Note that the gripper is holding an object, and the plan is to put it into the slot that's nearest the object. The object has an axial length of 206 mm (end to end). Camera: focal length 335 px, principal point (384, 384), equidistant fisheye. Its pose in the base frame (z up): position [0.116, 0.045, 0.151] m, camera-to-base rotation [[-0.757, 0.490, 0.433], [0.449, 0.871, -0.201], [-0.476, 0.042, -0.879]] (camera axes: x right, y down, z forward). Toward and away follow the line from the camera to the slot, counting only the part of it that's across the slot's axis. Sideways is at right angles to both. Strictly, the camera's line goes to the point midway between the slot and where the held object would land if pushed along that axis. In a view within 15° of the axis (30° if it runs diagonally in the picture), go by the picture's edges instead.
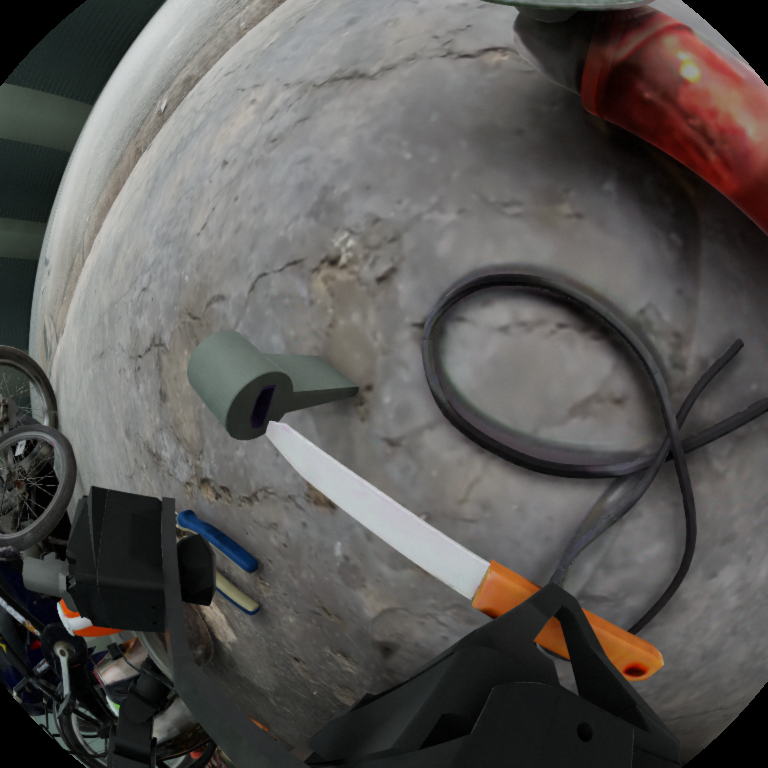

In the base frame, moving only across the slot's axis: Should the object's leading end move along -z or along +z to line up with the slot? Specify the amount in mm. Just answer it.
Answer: -z, 1.8 mm
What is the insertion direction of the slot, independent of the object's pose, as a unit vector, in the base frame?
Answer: [0.47, -0.88, 0.00]
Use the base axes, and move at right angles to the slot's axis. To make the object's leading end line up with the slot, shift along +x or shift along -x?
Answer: -x
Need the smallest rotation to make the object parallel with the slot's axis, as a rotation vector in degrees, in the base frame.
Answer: [6, 3, 0]
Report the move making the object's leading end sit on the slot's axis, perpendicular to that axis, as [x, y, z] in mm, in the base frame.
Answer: [-3.0, -1.6, -1.8]
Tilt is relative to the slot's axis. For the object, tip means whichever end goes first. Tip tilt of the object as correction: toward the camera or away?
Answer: As correction, the tip should be tilted 5° away from the camera.
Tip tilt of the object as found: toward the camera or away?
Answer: As found, the tip is tilted 5° toward the camera.
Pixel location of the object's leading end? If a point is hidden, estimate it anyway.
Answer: (267, 427)
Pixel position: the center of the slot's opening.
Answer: (261, 407)
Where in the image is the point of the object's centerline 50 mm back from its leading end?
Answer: (363, 503)
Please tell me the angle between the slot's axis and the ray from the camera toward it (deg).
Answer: 54°
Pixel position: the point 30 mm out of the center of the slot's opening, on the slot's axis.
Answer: (307, 452)
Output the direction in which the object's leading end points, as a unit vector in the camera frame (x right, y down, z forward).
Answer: [-0.81, -0.52, 0.29]
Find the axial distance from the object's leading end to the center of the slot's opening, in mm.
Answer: 8.7 mm
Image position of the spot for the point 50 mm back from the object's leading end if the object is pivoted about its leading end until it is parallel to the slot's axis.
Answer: (355, 510)
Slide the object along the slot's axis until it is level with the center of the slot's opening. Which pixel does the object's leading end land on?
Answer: (255, 414)
